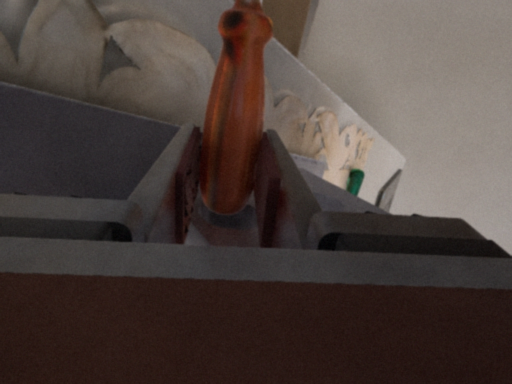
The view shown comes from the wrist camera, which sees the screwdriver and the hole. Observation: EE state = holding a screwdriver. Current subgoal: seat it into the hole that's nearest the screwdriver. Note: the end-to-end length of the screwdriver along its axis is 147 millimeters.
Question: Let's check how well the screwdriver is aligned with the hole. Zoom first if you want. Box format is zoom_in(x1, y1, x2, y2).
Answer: zoom_in(70, 10, 370, 310)
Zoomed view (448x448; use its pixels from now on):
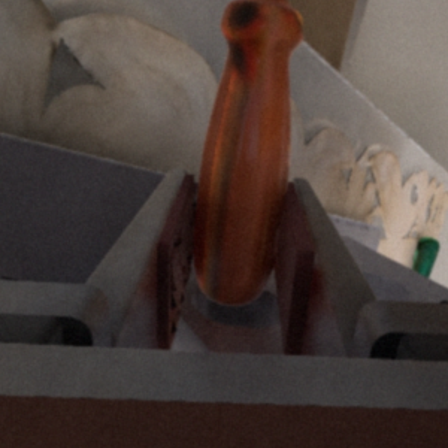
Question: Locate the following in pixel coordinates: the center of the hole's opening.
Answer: (241, 304)
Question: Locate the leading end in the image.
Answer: (229, 298)
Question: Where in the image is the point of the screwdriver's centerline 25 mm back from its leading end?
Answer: (241, 201)
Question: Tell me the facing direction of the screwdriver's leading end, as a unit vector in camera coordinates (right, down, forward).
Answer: [-0.15, 0.91, 0.39]
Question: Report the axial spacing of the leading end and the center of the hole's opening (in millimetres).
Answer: 0.2
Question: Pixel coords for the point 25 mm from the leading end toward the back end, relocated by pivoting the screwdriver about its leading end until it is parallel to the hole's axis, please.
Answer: (242, 200)
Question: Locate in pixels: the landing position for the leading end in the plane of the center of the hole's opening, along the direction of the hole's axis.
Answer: (229, 299)
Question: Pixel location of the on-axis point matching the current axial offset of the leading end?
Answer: (241, 303)
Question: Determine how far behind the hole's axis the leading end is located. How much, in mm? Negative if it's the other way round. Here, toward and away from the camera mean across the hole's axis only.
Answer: 1.7
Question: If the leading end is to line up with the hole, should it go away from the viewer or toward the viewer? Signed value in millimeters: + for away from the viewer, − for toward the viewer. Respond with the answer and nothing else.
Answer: -1.7
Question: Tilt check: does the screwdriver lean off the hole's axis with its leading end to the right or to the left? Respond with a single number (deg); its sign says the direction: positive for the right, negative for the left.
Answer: 0.6
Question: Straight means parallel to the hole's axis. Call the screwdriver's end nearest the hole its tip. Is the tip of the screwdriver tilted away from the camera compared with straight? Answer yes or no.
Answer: yes
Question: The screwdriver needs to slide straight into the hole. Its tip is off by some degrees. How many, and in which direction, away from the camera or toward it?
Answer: 2.0 degrees, away from the camera.
